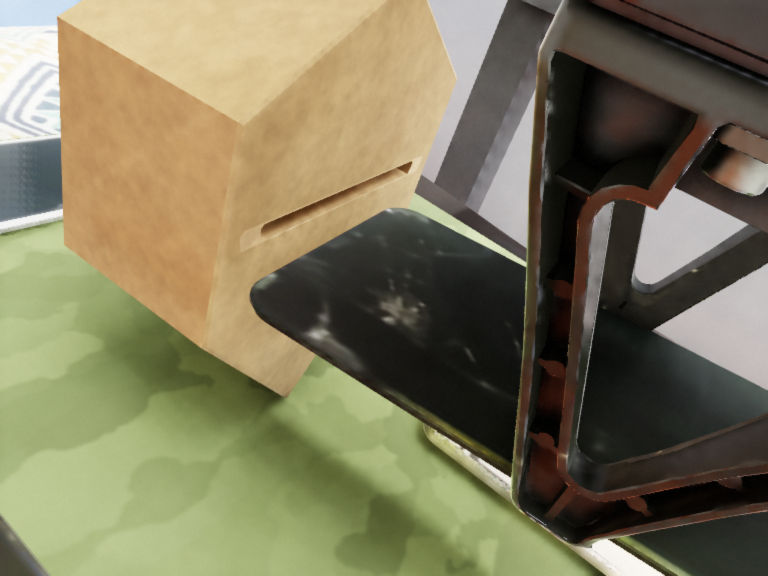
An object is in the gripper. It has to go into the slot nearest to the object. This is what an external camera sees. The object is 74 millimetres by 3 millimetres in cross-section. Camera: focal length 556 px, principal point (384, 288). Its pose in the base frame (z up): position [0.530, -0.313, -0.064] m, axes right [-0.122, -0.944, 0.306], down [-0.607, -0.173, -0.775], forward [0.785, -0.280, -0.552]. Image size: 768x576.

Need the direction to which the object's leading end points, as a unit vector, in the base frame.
[0.61, 0.79, -0.05]

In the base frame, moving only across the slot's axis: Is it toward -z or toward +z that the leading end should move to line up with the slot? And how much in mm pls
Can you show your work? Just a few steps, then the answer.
Move toward the bottom of the picture ≈ -13.7 mm, along [-0.40, 0.32, -0.86]
Move away from the viewer ≈ 14.0 mm, along [0.67, -0.54, -0.51]
z: -13.7 × -0.86 + 14.0 × -0.51 = 4.6 mm
Answer: +z, 4.6 mm

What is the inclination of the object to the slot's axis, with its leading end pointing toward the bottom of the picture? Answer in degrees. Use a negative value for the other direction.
+3

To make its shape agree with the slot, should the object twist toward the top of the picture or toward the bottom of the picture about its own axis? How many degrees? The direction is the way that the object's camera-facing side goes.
0°

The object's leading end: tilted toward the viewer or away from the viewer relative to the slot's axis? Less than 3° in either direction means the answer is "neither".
neither

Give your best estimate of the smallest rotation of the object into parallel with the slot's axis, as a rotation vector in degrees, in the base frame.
[2, -2, -1]

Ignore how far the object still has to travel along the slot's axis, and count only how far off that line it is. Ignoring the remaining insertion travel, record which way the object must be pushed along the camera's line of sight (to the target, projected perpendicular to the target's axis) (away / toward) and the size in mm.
Away, 14.0 mm

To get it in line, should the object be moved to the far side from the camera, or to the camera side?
To the far side from the camera, 14.0 mm.
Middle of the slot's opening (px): (349, 194)
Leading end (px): (331, 242)
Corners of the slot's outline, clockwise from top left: (261, 225), (413, 160), (408, 173), (258, 242)
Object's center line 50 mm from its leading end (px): (503, 338)
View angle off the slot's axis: 66°
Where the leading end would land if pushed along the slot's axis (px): (305, 226)
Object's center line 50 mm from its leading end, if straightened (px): (498, 346)
